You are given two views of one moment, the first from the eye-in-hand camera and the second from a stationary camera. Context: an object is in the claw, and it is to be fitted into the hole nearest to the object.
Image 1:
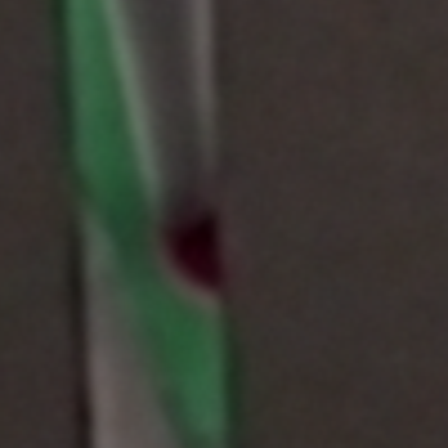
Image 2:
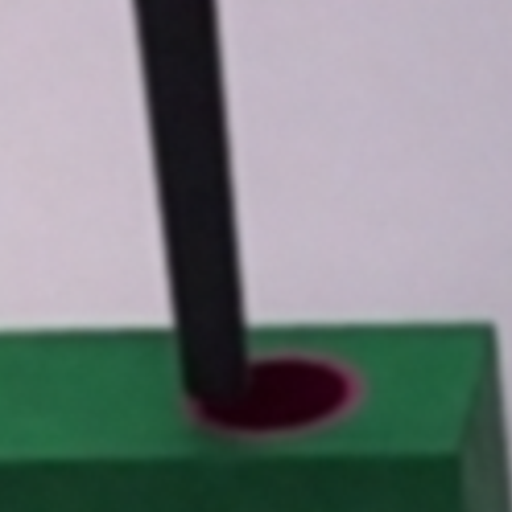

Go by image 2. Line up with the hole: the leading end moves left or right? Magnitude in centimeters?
0.42 cm right

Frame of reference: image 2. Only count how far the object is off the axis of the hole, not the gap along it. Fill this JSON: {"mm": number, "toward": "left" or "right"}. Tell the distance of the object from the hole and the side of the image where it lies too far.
{"mm": 4.2, "toward": "left"}

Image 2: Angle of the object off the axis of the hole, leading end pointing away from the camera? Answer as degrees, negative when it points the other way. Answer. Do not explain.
1

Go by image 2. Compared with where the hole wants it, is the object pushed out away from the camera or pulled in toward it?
Pulled in
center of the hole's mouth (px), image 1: (233, 227)
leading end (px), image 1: (182, 199)
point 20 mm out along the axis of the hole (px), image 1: (232, 166)
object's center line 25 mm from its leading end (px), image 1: (173, 120)
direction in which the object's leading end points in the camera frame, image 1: [-0.02, 0.43, 0.90]
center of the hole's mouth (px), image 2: (273, 394)
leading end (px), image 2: (217, 394)
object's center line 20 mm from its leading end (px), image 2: (192, 162)
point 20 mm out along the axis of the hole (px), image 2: (249, 161)
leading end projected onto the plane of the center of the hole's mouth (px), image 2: (219, 414)
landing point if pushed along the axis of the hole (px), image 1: (182, 204)
